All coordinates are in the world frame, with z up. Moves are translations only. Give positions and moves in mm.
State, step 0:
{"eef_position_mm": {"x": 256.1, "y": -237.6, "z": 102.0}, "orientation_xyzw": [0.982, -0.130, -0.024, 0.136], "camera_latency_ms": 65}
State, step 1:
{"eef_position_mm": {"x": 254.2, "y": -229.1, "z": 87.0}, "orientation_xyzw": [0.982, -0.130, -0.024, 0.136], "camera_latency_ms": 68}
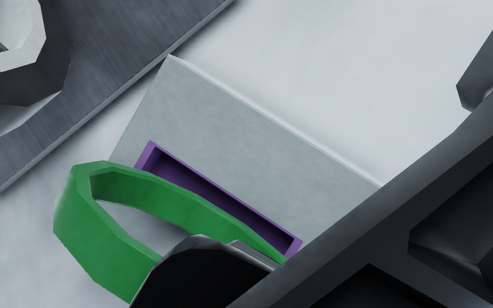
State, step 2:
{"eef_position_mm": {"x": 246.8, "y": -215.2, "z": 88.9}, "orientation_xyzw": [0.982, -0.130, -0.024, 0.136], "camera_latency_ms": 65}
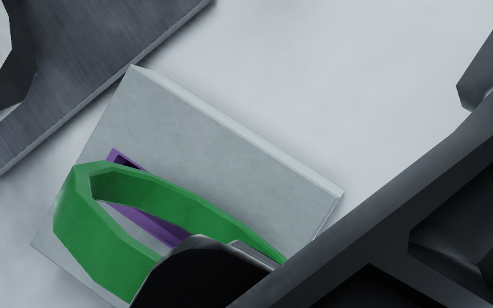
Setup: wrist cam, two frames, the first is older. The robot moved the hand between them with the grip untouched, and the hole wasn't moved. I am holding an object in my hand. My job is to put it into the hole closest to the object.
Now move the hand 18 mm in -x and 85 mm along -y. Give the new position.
{"x": 228.8, "y": -300.2, "z": 88.9}
